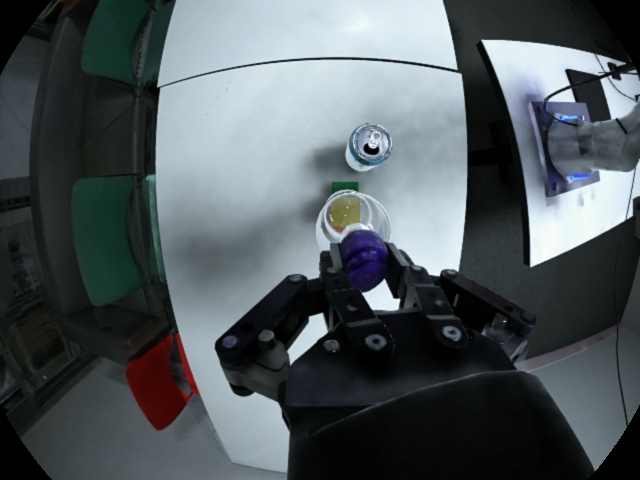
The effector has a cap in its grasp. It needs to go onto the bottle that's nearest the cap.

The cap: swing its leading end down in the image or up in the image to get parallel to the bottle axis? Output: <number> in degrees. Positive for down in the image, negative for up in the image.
20.5
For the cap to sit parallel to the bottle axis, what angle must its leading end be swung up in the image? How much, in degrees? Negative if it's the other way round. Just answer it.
-20.5
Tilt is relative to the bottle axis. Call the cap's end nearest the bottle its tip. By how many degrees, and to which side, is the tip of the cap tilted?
4.3° to the left
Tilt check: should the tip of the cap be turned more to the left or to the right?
right
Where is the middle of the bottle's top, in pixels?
(358, 244)
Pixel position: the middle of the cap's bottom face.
(361, 249)
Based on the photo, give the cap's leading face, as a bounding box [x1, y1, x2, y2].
[338, 229, 384, 268]
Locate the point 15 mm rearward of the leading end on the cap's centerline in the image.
(365, 263)
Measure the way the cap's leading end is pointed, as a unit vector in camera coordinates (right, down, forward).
[-0.01, -0.55, 0.84]
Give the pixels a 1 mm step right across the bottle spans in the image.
1.4
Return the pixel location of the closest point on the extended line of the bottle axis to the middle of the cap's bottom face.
(360, 249)
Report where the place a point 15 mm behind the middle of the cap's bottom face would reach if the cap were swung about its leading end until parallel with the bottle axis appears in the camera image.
(363, 256)
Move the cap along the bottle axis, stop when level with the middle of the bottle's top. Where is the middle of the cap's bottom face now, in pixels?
(359, 244)
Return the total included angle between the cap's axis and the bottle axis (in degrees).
20.9
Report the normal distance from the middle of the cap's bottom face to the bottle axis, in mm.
1.0
